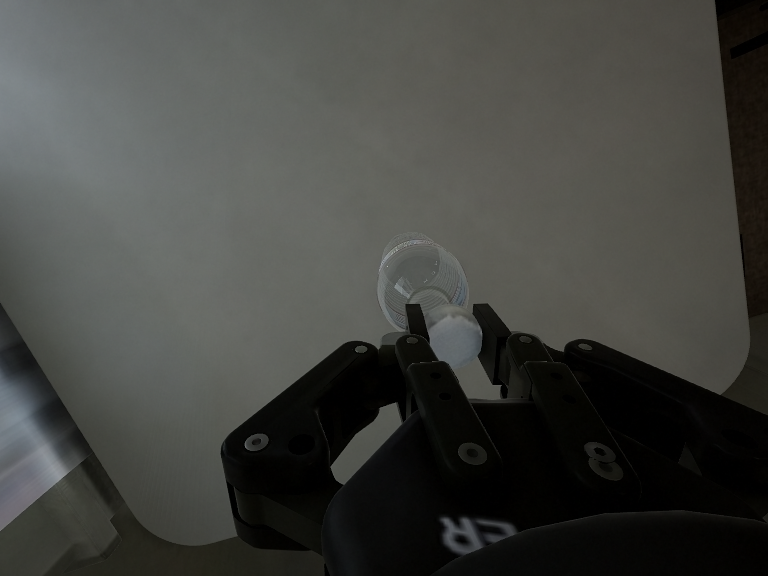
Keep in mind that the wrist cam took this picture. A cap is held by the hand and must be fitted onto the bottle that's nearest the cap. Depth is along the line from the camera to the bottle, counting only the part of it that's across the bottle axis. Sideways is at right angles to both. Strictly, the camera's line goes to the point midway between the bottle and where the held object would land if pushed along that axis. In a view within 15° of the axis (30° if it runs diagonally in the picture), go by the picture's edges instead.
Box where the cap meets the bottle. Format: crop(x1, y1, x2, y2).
crop(390, 270, 490, 370)
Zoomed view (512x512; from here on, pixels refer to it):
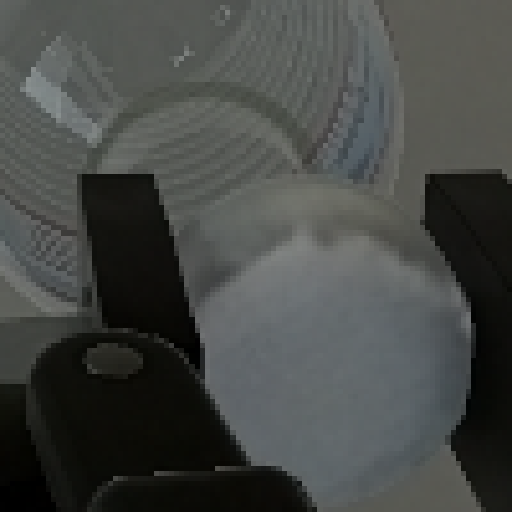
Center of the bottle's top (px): (212, 231)
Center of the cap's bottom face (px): (296, 317)
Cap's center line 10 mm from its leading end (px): (318, 365)
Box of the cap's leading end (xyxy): [143, 172, 450, 454]
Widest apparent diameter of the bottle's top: 215 px
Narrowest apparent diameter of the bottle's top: 199 px
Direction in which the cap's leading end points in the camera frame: [-0.01, -0.30, 0.95]
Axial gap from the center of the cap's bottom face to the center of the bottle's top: 24.0 mm
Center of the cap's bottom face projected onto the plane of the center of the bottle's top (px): (258, 234)
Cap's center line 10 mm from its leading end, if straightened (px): (315, 358)

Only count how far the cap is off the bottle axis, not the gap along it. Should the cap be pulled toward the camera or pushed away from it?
pulled

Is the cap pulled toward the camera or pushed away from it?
pushed

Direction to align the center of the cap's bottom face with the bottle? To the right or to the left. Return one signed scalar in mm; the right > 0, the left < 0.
-4.4

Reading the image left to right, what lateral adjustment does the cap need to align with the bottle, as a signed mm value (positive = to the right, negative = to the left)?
-4.4 mm
